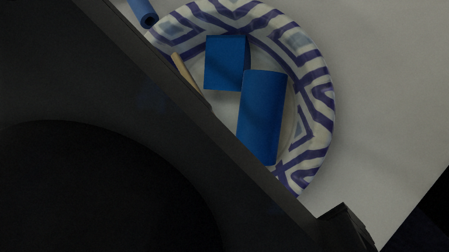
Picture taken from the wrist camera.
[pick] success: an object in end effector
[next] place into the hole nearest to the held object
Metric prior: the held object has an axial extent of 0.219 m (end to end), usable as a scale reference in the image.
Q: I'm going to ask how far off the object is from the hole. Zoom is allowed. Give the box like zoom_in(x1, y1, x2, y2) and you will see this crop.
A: zoom_in(110, 0, 220, 110)
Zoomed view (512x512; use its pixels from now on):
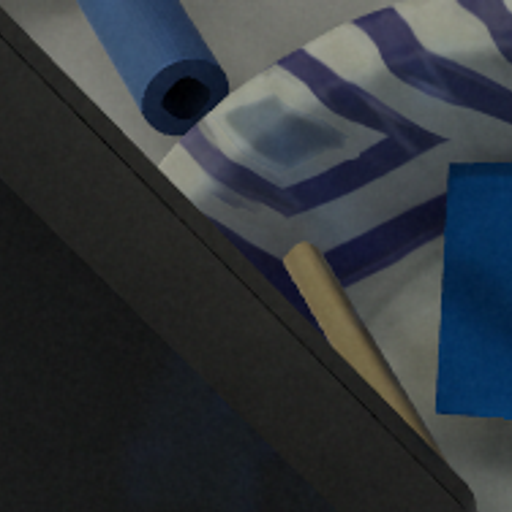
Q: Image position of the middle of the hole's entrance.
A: (186, 98)
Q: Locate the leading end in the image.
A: (301, 256)
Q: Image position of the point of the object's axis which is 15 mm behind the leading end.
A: (341, 323)
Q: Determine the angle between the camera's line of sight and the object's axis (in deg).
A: 46
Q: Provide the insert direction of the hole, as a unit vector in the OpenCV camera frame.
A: [-0.49, -0.78, 0.38]
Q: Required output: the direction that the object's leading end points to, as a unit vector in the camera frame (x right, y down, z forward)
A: [-0.47, -0.76, 0.45]
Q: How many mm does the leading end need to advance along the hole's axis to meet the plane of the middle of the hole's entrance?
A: 40 mm
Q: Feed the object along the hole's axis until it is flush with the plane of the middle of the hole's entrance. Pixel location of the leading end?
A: (198, 88)
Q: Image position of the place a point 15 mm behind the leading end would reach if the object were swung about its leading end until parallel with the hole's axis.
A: (344, 326)
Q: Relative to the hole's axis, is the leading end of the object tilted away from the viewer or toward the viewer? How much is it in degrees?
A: 4° away
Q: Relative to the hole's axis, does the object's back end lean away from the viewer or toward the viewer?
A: toward
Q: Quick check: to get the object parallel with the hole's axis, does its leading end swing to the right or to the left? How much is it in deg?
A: 1° left
